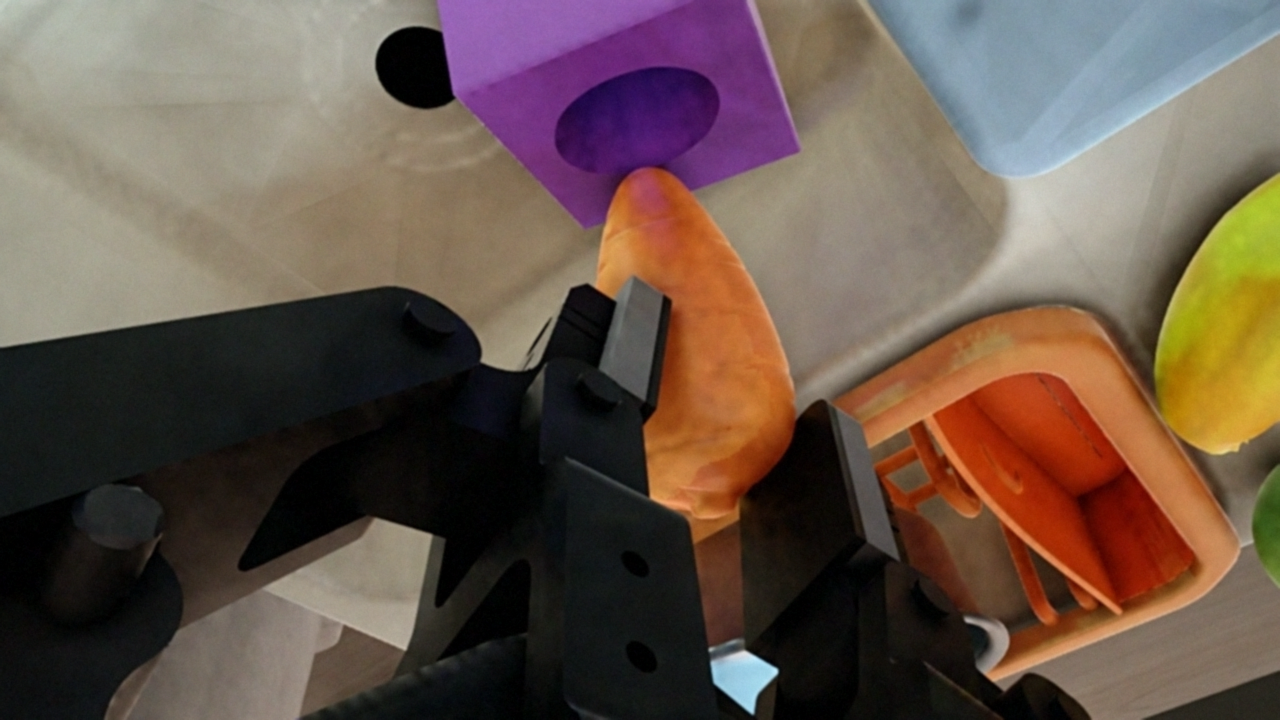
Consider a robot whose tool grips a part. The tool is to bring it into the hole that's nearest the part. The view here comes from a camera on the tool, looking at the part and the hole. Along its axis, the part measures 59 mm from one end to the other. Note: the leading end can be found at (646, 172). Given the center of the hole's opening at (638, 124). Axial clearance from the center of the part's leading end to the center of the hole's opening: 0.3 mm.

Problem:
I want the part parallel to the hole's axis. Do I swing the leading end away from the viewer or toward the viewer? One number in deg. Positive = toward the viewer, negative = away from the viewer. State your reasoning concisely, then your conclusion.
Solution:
If it were straight, the part would be seen about 60° from end-on
It's seen about 64° from end-on
Its rear end leans 64 - 60 = 4° away from the viewer, so its leading end points toward the viewer
Final answer: -4
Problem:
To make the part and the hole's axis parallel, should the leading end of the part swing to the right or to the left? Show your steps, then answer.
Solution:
Leading end at (646, 172)
50 mm back along its center line: (707, 458)
If it were straight, that would be at (714, 452)
The difference has a component of 8.7 px to the left
At about 6.52 px/mm, that's 8.7 / 6.52 = 1.3 mm
Its rear end leans asin(1.3 / 50) = 1° that way, so its leading end points to the right
Final answer: Left
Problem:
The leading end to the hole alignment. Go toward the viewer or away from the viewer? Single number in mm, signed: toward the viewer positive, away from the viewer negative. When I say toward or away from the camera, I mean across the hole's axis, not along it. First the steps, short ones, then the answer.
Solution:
Leading end at (646, 172), hole at (638, 124)
Gap along the axis ≈ 0.3 mm
Pushed straight in, it lands at (645, 170)
Its miss has a component of 46.1 px away from the viewer
Scale that way ≈ 3.31 px/mm
Offset = 46.1 / 3.31 = 13.9 mm
Final answer: 13.9
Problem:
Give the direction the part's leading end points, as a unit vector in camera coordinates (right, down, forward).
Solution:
[-0.19, -0.94, 0.27]
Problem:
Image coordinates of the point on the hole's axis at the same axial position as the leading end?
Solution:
(638, 126)
